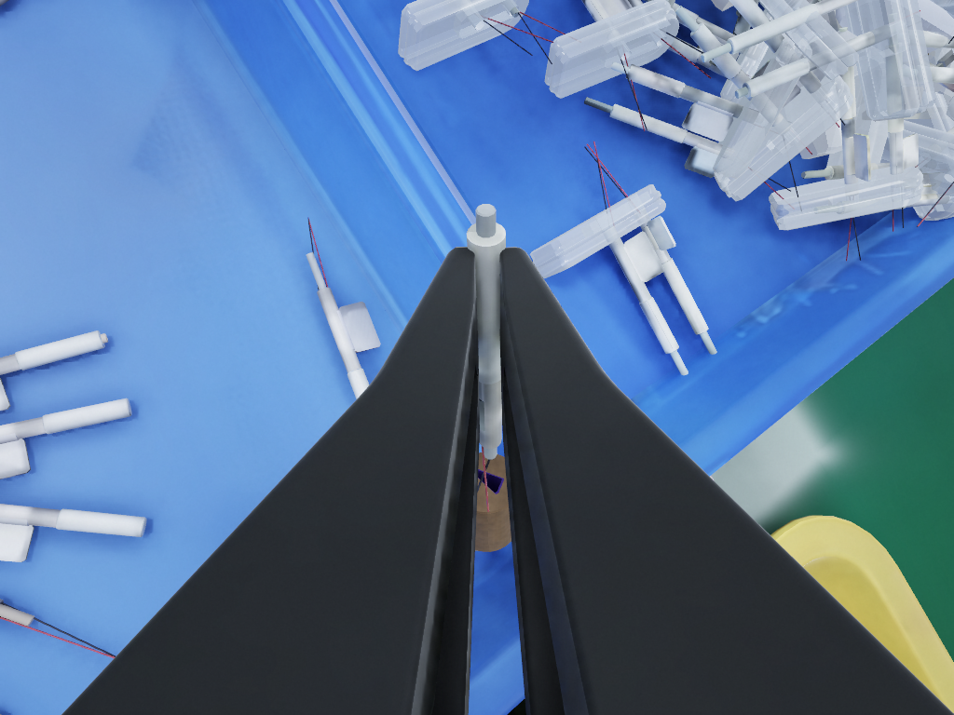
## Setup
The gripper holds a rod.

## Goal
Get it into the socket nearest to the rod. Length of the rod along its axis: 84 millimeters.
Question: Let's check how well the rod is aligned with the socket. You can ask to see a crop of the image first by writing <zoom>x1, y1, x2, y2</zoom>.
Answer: <zoom>410, 450, 560, 600</zoom>
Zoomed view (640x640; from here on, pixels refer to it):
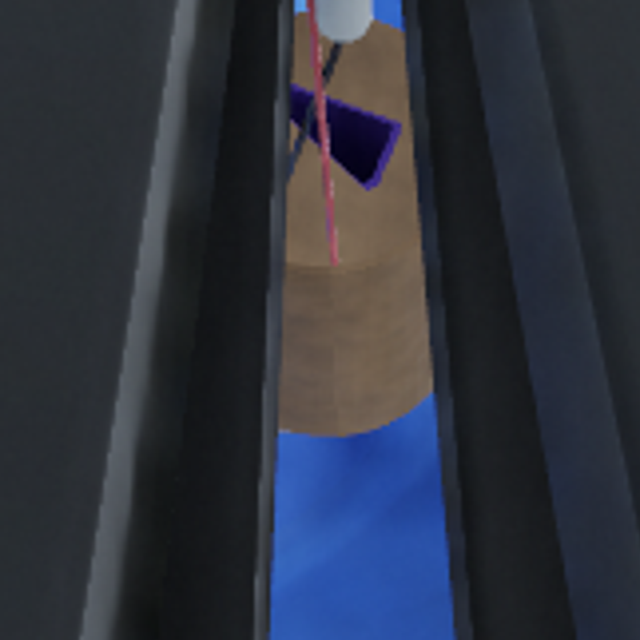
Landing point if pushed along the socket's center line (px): (300, 275)
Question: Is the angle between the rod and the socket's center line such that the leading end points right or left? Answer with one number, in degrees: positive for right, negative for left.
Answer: -0.2
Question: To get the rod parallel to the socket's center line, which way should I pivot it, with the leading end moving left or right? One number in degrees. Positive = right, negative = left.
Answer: 0.2
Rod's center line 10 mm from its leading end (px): (295, 156)
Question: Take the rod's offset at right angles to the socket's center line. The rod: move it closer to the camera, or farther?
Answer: Farther
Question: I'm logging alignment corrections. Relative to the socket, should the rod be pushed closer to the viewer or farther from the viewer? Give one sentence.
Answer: It should be pushed farther from the viewer.
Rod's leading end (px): (299, 250)
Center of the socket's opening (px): (322, 133)
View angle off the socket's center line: 29.8 degrees
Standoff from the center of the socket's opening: 2.8 mm
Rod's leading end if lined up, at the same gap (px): (321, 107)
